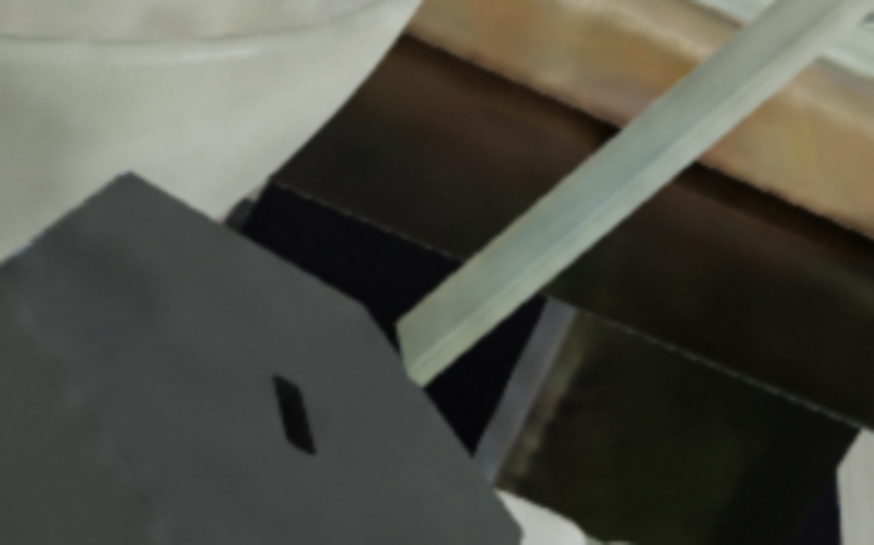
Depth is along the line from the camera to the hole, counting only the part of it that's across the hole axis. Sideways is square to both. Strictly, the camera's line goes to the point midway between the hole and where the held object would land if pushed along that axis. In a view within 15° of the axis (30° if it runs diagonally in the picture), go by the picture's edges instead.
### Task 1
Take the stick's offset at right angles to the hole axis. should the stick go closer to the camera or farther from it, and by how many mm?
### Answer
closer to the camera, 1.1 mm

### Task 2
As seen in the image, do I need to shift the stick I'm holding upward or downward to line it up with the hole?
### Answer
upward

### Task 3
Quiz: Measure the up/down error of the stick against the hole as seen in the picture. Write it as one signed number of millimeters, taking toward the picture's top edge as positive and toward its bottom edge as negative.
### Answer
-2.0 mm

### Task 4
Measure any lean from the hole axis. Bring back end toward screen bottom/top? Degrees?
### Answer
Toward screen top, 4°

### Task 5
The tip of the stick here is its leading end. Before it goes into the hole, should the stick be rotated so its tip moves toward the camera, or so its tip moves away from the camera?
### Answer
It should be rotated so its tip moves away from the camera.
